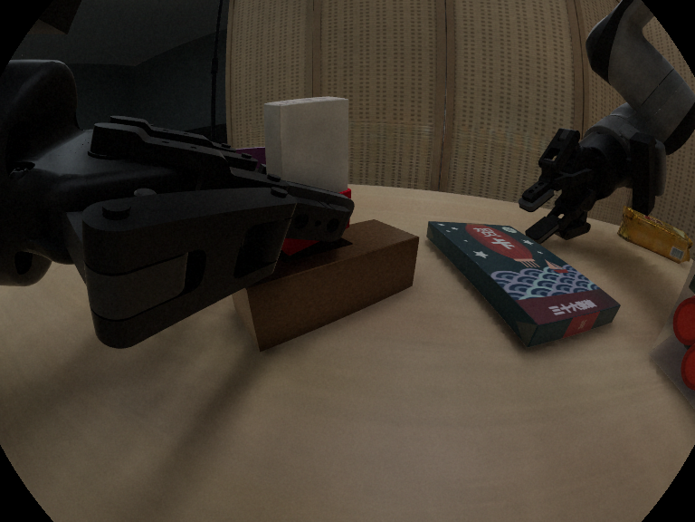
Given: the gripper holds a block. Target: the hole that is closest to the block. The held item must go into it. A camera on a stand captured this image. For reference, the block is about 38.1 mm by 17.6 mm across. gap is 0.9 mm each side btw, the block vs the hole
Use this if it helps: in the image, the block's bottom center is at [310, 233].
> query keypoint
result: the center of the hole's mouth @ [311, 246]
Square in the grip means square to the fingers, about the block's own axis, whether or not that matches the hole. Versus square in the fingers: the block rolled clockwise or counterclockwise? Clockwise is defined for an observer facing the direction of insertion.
Counterclockwise

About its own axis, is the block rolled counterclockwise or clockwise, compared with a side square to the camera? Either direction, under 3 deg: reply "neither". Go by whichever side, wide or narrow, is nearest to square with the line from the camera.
Counterclockwise

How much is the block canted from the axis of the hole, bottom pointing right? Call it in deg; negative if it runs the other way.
1

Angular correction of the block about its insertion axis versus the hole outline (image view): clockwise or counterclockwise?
clockwise

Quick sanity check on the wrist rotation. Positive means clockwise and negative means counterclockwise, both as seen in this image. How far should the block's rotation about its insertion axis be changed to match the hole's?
6°

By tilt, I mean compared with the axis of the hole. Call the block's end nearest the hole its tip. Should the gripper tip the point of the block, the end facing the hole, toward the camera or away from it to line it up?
Toward the camera

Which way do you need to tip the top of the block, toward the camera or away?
away
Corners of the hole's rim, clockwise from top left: [268, 249], [333, 233], [353, 244], [284, 263]
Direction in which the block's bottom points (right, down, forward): [-0.04, 0.77, 0.64]
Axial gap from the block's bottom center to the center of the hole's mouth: 7 mm
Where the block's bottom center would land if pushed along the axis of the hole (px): [311, 245]
